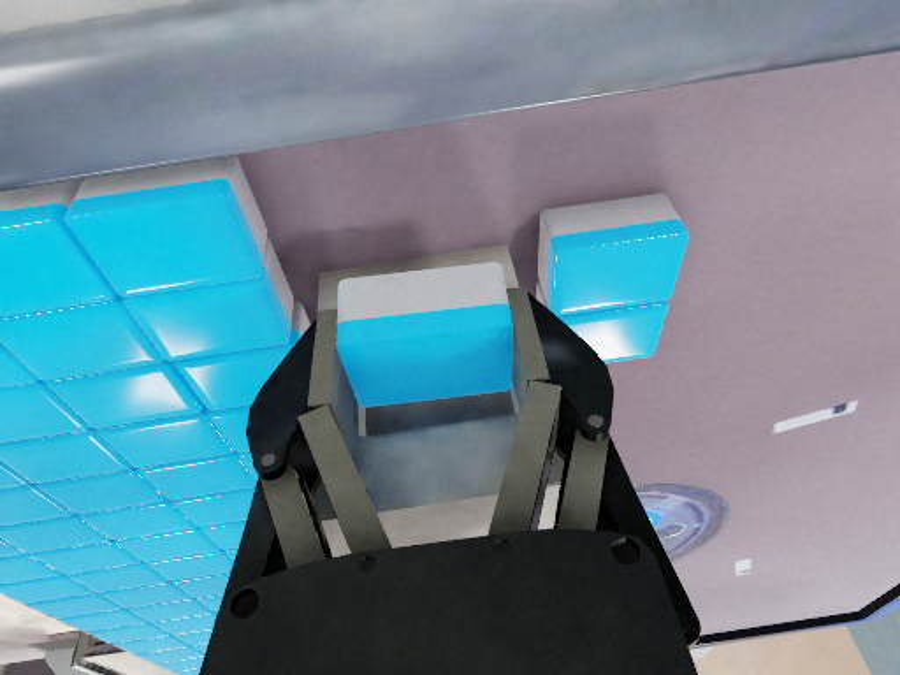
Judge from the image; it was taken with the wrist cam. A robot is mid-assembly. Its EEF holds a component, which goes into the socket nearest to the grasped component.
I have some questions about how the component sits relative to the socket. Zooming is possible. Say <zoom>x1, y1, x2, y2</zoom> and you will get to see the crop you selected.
<zoom>300, 260, 560, 520</zoom>
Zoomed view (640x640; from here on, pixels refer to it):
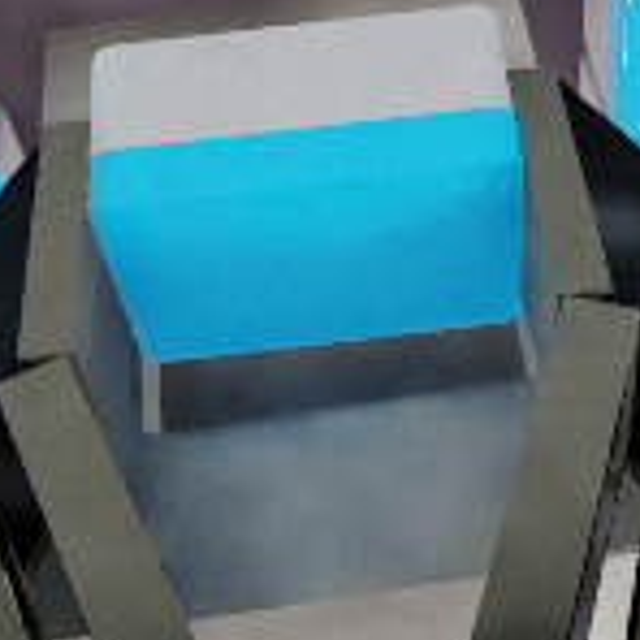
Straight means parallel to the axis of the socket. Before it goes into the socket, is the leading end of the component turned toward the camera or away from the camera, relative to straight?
away
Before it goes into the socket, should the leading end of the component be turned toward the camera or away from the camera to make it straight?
toward
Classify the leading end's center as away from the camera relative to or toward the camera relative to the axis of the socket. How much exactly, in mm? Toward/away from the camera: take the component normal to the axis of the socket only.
away, 7.9 mm
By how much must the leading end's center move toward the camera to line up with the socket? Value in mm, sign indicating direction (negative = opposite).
7.9
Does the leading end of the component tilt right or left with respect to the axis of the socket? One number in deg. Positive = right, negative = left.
-0.7
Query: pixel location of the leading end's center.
(325, 265)
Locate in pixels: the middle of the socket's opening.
(331, 320)
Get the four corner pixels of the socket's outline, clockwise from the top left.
(140, 268), (501, 214), (540, 378), (142, 438)
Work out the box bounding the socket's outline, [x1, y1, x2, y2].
[140, 214, 540, 438]
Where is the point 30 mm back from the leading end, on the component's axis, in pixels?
(303, 132)
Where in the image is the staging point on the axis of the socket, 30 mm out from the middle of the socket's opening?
(303, 178)
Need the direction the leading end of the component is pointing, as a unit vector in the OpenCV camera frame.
[0.07, 0.60, 0.80]
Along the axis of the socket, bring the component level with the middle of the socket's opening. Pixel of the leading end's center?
(327, 275)
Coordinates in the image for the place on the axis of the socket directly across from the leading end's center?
(329, 310)
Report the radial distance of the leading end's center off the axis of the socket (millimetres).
8.0 mm
